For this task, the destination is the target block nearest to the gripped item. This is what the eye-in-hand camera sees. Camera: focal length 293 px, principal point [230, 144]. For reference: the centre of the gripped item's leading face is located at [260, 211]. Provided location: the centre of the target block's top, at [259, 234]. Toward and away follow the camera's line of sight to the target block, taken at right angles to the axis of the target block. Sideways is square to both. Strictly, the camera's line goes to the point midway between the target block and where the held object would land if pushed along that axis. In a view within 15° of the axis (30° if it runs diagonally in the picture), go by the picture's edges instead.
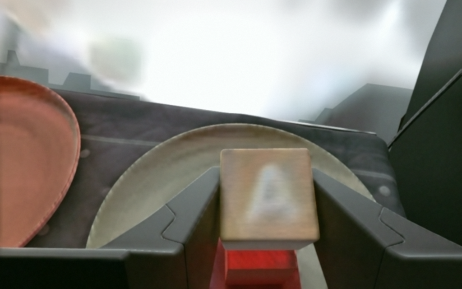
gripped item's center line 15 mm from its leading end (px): [263, 202]
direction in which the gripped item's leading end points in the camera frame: [0.02, 0.42, 0.91]
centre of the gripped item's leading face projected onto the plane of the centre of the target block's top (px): [254, 231]
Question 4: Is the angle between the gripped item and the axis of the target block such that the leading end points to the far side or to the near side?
far side
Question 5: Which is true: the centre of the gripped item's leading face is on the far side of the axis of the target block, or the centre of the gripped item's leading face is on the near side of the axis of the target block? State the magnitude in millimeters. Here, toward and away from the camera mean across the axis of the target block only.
0.1 mm to the far side
